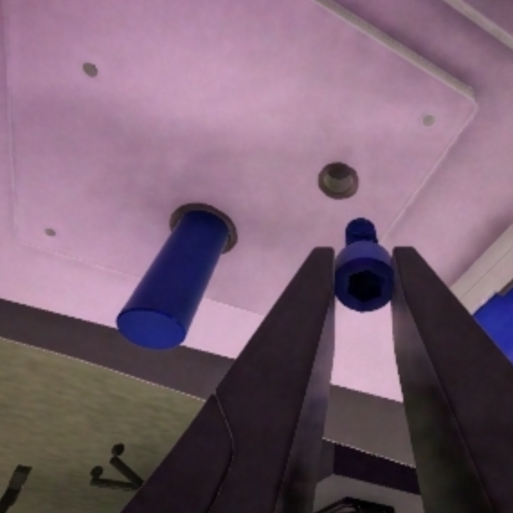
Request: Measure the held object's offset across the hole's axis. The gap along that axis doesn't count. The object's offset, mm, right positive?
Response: 6.2 mm

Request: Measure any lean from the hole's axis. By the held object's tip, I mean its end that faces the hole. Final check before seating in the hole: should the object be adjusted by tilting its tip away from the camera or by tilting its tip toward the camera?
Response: It should be adjusted by tilting its tip 14° toward the camera.

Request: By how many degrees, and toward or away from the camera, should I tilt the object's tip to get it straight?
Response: 14 degrees, toward the camera.

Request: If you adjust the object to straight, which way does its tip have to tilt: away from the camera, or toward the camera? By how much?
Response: Toward the camera, 14 degrees

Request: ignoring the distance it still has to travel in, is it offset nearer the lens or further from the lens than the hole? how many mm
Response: further from the lens, 3.9 mm

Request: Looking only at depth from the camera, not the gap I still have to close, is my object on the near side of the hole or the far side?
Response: It's on the far side.

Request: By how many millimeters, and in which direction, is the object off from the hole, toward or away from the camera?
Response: 3.9 mm away from the camera
